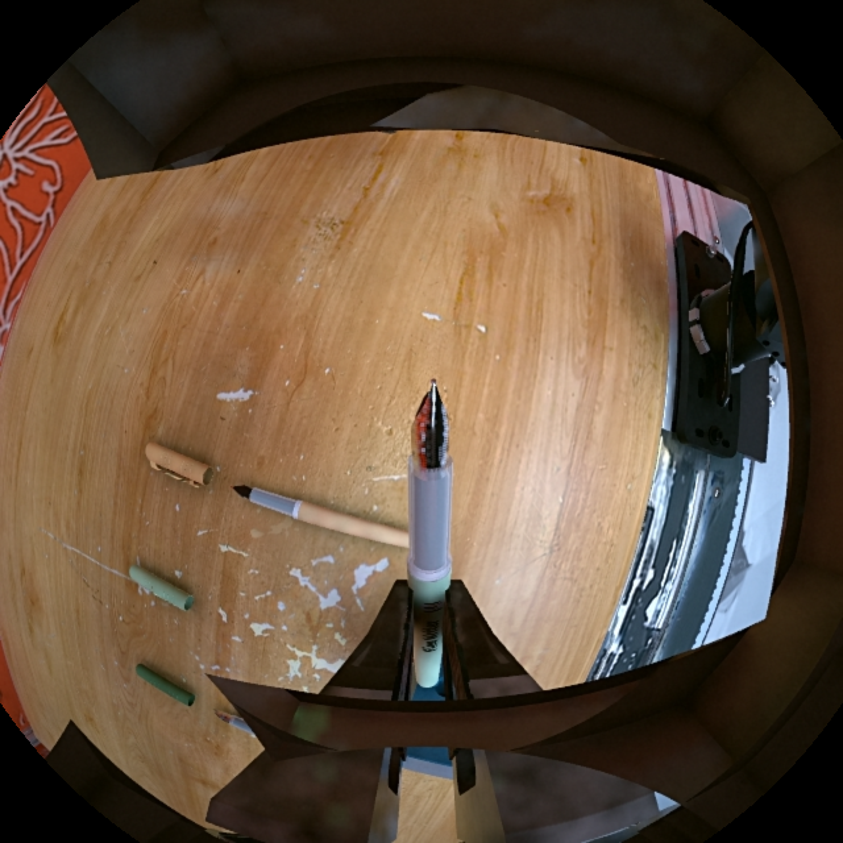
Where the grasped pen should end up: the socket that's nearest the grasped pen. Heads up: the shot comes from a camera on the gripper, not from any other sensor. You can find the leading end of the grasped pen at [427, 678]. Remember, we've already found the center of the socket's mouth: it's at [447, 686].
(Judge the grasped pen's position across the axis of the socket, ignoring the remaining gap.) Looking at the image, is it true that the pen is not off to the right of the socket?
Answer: Yes
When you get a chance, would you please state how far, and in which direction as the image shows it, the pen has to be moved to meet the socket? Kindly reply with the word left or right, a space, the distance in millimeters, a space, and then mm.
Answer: right 9.1 mm
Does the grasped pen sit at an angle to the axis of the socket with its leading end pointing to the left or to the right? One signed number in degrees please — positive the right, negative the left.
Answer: +3
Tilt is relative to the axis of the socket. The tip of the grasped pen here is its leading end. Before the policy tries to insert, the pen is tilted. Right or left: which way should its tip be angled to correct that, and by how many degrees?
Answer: Left, 3 degrees
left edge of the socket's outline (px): [434, 684]
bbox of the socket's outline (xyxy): [434, 675, 459, 697]
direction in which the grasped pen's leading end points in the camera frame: [0.01, 0.90, 0.43]
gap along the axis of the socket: 4.4 mm
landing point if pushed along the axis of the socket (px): [426, 682]
